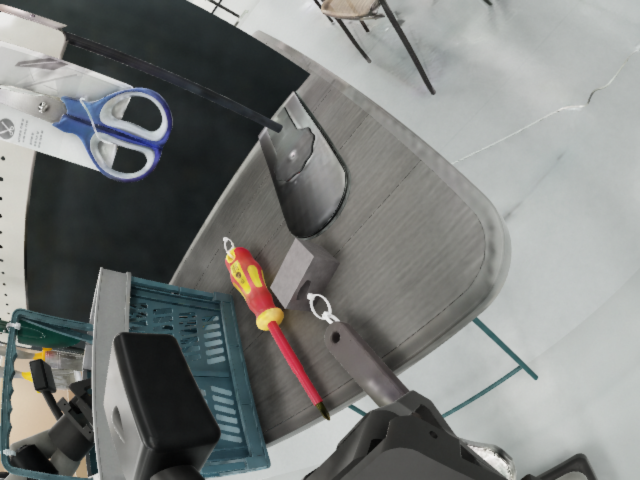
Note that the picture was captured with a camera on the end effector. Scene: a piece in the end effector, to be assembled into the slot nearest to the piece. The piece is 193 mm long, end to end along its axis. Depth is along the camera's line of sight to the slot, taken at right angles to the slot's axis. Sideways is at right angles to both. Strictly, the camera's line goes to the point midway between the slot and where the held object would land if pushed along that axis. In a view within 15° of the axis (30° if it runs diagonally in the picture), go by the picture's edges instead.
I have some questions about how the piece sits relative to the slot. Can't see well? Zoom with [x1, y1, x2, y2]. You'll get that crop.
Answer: [280, 250, 380, 350]
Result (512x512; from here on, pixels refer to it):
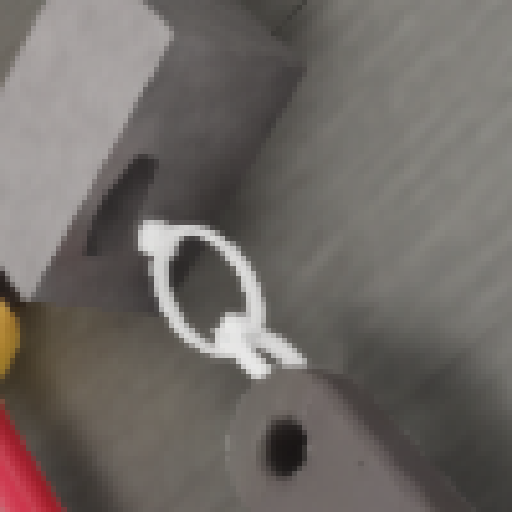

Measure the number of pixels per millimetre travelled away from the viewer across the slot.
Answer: 4.6

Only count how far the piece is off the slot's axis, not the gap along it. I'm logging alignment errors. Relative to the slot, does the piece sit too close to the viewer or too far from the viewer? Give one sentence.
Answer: It sits too far from the viewer.

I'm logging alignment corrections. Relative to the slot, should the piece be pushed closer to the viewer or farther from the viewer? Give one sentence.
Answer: It should be pushed closer to the viewer.

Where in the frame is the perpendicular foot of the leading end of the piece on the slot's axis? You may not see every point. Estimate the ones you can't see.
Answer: x=124, y=211

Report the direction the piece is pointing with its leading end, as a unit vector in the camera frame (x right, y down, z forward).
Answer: [-0.51, -0.44, 0.74]

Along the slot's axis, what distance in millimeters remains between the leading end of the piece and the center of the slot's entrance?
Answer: 1 mm

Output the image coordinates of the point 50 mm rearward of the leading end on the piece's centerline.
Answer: x=341, y=441

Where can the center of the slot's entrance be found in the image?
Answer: x=120, y=206

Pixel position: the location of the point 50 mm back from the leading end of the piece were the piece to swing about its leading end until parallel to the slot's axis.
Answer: x=338, y=447

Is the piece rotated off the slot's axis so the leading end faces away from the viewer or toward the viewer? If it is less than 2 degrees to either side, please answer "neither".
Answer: neither

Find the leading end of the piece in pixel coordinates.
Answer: x=148, y=225

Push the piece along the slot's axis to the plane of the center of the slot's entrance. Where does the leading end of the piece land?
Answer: x=143, y=220
